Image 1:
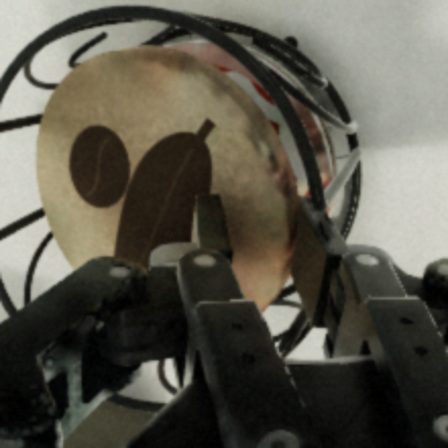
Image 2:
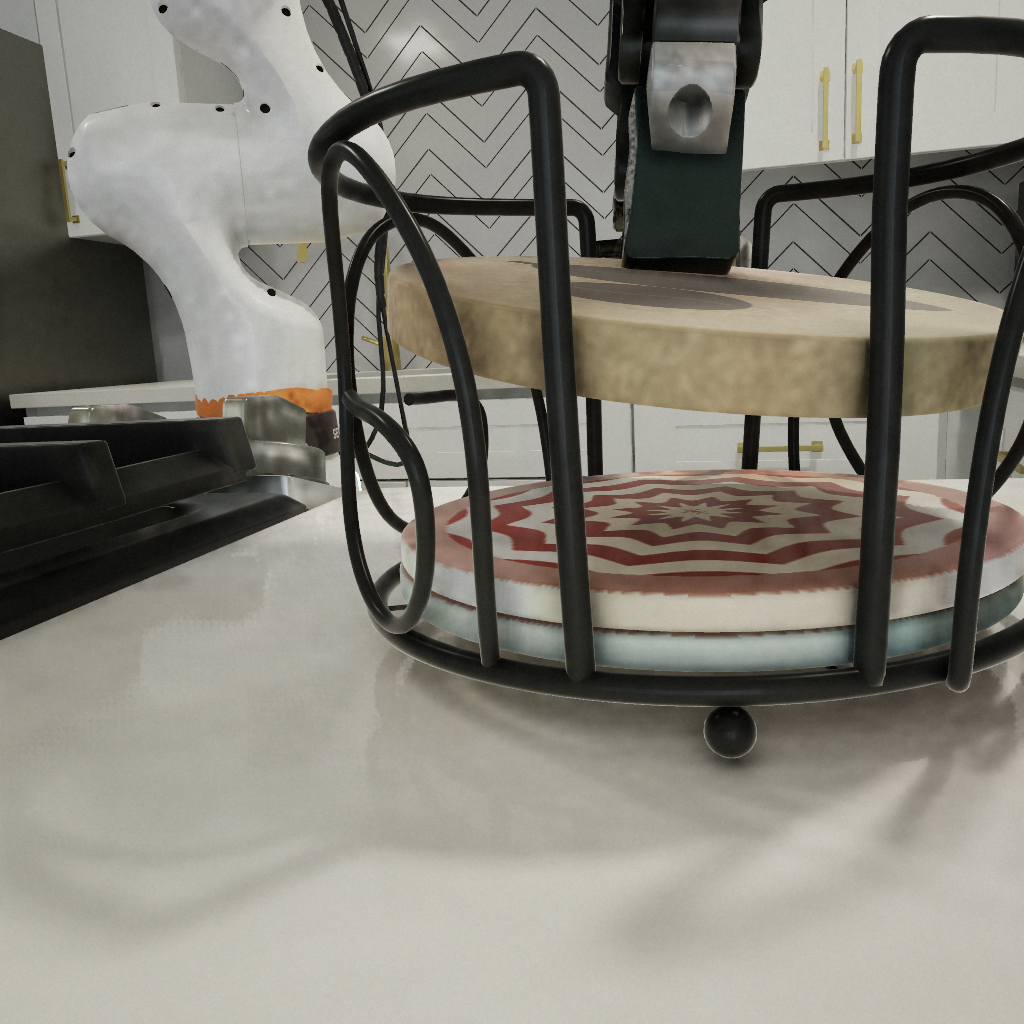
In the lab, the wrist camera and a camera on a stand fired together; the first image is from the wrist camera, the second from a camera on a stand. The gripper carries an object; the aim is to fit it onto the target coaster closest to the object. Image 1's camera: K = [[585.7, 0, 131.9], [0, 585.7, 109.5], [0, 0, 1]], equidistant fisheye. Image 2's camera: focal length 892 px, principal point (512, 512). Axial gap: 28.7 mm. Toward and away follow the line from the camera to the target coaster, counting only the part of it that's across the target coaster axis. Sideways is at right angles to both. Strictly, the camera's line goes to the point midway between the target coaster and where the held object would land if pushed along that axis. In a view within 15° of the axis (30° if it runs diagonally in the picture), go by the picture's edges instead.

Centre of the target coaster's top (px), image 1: (194, 180)
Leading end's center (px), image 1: (160, 196)
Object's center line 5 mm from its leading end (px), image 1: (151, 201)
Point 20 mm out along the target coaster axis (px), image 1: (172, 193)
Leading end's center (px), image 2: (685, 343)
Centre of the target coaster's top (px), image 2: (695, 511)
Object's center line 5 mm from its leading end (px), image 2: (689, 313)
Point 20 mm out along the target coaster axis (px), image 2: (693, 395)
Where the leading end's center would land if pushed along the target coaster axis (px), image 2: (688, 511)
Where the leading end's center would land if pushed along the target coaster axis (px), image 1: (194, 176)
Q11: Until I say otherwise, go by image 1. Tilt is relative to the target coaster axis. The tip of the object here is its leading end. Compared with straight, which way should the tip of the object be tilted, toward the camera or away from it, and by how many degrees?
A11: Away from the camera, 11.7°
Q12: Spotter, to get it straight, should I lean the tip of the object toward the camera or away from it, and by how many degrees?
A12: Away from the camera, 11.7°
